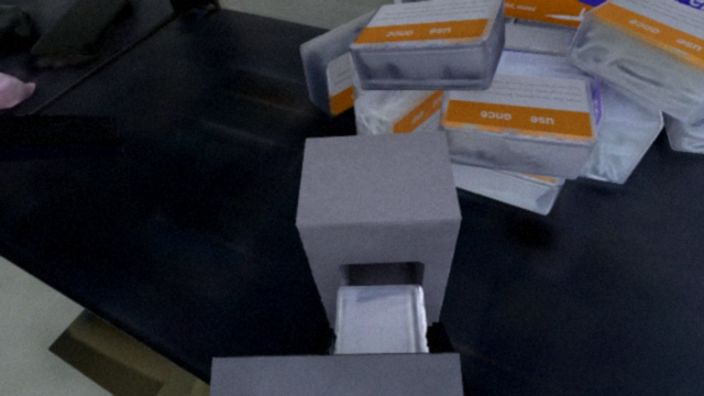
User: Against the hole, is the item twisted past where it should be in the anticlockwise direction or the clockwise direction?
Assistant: anticlockwise
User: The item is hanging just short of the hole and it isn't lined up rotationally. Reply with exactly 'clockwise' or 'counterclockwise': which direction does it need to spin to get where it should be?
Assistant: clockwise
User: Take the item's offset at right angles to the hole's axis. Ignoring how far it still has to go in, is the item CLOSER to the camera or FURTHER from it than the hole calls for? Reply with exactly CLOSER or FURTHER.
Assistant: CLOSER
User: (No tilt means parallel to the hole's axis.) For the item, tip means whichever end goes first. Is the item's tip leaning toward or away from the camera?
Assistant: It's leaning away from the camera.
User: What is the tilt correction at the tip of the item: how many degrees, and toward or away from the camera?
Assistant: 3° toward the camera
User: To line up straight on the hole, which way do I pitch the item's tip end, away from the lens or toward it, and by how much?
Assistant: Toward the lens, 3°
